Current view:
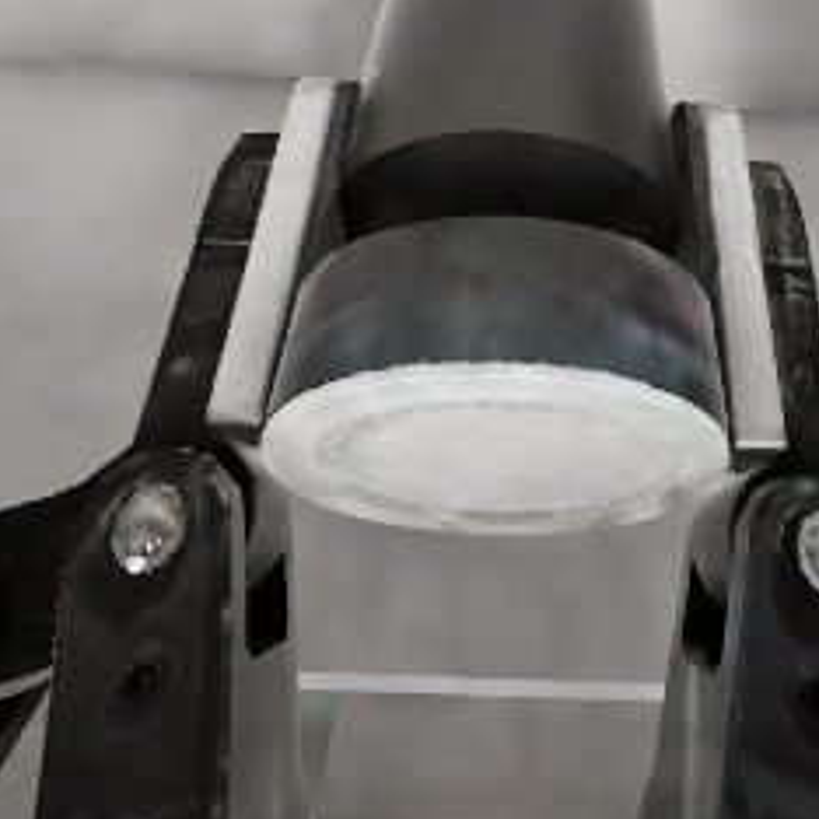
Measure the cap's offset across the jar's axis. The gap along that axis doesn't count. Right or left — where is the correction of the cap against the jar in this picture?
Left

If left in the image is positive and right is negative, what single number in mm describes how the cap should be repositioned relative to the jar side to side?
+0.6 mm

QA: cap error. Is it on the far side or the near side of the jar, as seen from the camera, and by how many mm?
Near side, 3.4 mm

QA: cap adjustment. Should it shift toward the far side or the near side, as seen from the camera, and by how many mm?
Far side, 3.4 mm

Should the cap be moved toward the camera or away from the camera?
away from the camera
